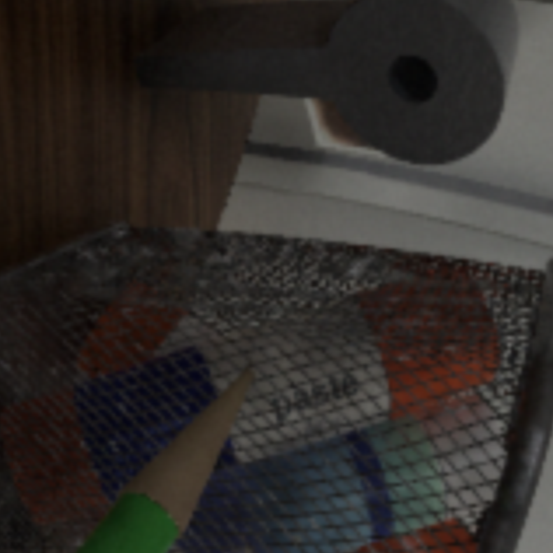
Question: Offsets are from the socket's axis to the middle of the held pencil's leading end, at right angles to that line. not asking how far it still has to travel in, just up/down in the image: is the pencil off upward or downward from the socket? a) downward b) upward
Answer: a
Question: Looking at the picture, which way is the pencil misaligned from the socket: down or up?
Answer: Down
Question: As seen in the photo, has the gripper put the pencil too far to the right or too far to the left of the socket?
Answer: It has put it too far to the right.
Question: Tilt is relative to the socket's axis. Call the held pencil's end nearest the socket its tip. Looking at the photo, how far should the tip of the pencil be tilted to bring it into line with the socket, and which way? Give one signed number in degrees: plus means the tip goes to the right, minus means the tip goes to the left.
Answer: -3°
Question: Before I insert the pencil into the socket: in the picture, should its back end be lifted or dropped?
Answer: Lifted
